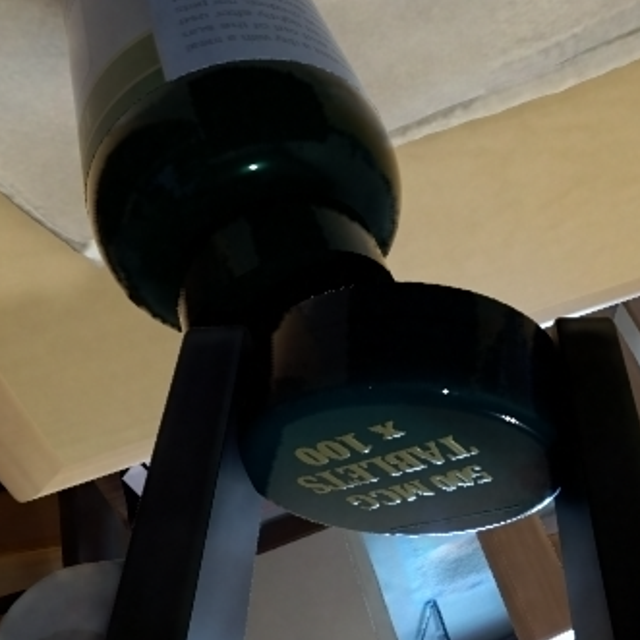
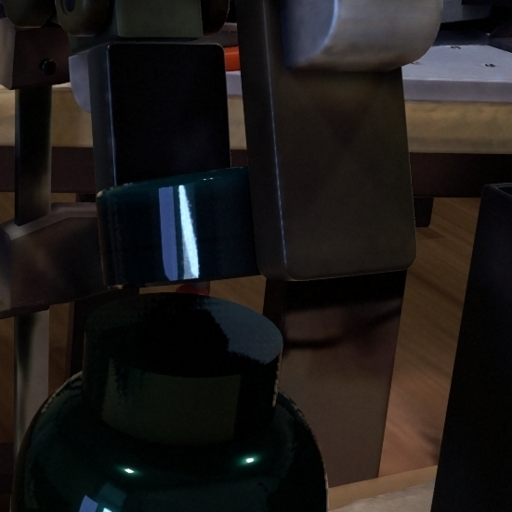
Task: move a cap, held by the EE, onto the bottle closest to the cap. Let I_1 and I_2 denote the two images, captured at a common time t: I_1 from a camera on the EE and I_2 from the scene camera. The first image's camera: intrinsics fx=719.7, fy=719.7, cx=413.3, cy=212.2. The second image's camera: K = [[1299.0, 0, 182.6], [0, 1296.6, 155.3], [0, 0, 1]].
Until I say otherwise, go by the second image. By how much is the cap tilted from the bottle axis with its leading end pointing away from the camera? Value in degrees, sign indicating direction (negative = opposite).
-20
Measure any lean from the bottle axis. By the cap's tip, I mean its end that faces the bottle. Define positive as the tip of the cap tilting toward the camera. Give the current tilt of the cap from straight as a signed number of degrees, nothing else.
20
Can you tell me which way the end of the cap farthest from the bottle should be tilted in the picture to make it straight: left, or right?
Right
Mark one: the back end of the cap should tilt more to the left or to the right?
right
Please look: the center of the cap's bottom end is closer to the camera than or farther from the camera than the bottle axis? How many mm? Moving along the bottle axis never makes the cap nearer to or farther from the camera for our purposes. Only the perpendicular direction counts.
8 mm closer
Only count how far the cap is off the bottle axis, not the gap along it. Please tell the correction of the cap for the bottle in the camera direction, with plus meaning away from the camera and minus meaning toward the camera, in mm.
+8 mm
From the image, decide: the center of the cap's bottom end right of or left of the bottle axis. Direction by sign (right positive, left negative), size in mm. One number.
8
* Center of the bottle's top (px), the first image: [297, 326]
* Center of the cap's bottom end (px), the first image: [407, 373]
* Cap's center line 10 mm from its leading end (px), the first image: [404, 445]
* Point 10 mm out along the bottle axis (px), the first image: [318, 384]
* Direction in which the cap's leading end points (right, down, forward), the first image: [0.02, -0.72, 0.69]
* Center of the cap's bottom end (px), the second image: [242, 271]
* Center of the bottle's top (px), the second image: [184, 331]
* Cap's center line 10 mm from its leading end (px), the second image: [233, 202]
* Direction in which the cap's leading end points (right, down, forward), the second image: [0.12, 0.99, -0.06]
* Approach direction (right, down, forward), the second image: [-0.08, 0.95, 0.29]
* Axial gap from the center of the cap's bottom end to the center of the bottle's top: 14 mm
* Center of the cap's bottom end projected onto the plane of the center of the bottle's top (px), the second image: [233, 360]
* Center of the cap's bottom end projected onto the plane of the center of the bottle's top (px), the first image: [370, 293]
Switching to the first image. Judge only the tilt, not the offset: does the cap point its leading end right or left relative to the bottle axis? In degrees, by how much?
23° right
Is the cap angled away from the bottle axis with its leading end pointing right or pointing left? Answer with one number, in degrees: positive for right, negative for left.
23
